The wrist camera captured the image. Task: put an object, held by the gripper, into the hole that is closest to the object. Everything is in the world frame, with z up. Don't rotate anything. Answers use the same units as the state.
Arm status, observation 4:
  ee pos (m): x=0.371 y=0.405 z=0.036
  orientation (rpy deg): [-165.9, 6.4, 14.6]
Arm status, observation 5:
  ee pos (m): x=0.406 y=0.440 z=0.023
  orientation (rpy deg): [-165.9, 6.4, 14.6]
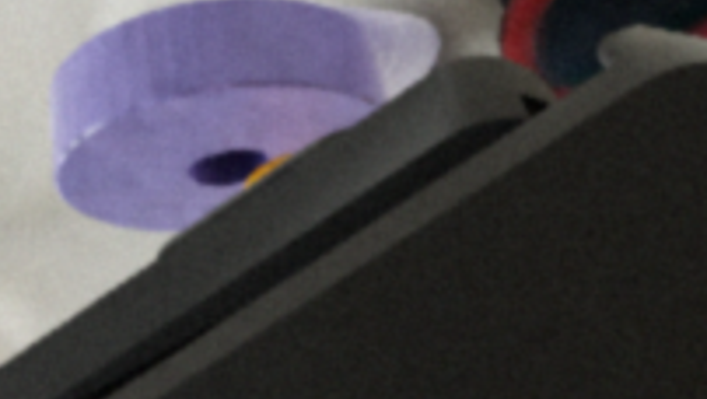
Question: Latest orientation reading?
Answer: [-165.9, 6.4, 14.6]
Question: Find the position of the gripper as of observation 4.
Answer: x=0.371 y=0.405 z=0.036
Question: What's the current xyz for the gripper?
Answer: x=0.406 y=0.440 z=0.023
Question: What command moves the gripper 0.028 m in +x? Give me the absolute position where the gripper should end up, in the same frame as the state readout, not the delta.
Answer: x=0.434 y=0.440 z=0.023
